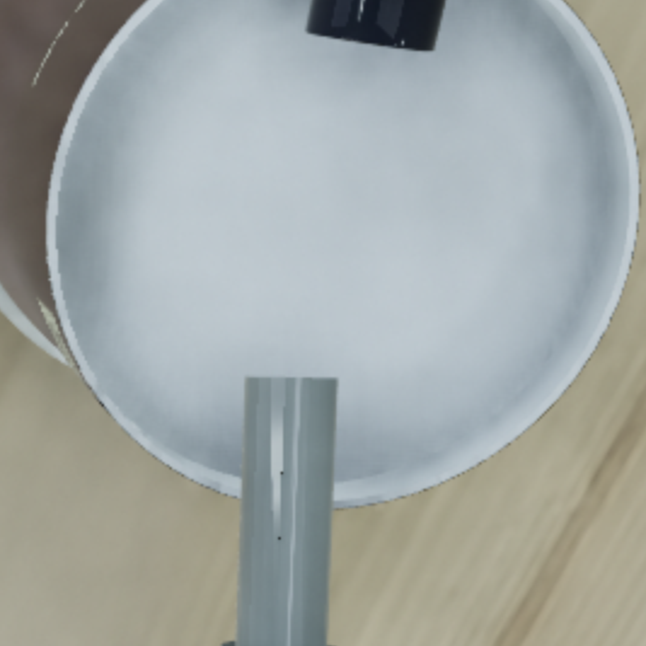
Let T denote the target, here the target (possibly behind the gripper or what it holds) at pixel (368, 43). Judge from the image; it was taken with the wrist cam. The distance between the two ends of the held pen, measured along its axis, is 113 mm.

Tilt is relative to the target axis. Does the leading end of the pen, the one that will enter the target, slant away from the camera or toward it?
away

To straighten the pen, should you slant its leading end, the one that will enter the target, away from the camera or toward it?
toward

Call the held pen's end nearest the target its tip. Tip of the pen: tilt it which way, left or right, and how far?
10° to the right

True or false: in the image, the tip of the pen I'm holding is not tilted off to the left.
False

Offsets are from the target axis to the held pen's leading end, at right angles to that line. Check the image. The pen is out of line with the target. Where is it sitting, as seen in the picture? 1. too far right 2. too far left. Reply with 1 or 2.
2

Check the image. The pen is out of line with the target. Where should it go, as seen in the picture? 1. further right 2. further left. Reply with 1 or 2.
1

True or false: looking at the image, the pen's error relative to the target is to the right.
False
